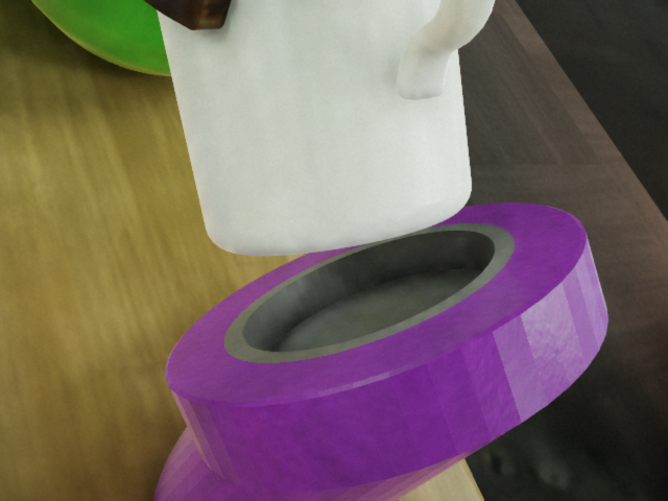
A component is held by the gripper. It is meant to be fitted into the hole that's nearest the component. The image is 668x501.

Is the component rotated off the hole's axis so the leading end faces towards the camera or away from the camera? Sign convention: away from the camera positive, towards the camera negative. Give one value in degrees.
-4

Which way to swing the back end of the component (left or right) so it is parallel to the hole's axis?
left

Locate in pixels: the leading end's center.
(342, 228)

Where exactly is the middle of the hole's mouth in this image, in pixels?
(366, 284)

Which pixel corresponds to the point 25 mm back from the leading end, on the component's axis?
(326, 130)

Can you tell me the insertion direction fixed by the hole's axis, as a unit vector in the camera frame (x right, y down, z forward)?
[0.34, 0.91, 0.25]

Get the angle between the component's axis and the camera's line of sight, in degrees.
81

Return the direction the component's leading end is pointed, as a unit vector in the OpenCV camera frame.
[0.16, 0.97, 0.19]

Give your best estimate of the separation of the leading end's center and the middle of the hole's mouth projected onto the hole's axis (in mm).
16.0

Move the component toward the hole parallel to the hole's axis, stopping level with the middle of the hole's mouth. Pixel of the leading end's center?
(363, 285)
